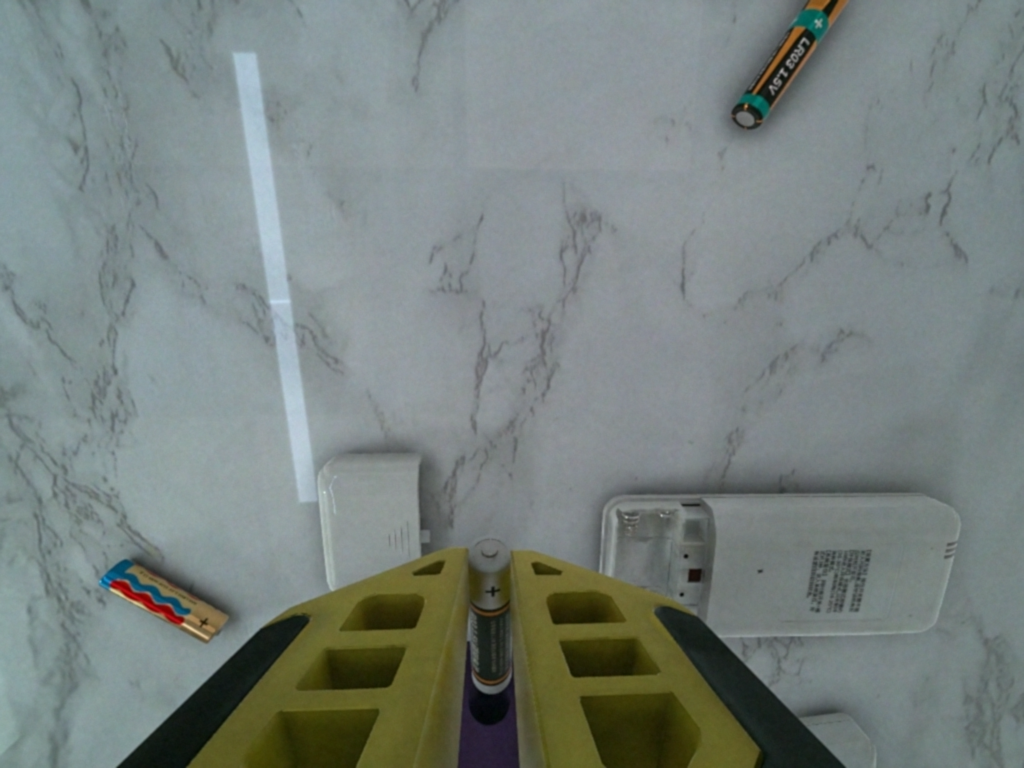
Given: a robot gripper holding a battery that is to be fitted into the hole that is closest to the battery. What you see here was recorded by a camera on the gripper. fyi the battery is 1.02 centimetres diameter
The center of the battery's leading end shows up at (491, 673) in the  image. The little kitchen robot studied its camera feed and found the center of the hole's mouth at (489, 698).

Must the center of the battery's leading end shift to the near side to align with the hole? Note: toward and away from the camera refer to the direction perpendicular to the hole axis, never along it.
yes
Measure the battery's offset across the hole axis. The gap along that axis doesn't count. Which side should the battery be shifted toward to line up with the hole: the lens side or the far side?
the lens side
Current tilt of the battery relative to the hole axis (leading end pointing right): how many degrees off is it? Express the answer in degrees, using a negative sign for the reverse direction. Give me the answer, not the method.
0
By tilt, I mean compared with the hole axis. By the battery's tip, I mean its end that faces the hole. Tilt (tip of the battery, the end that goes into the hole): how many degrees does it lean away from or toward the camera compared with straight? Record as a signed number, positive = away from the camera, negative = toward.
-8°
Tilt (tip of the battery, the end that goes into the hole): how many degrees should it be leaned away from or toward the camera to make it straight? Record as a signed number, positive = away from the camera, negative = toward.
8°
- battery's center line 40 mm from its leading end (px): (489, 563)
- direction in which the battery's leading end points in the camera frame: [-0.01, 0.90, 0.43]
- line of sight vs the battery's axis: 29°
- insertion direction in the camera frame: [-0.02, 0.84, 0.55]
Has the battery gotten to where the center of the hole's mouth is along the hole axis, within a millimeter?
no
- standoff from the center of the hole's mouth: 11 mm
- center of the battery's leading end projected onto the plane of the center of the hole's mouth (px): (492, 691)
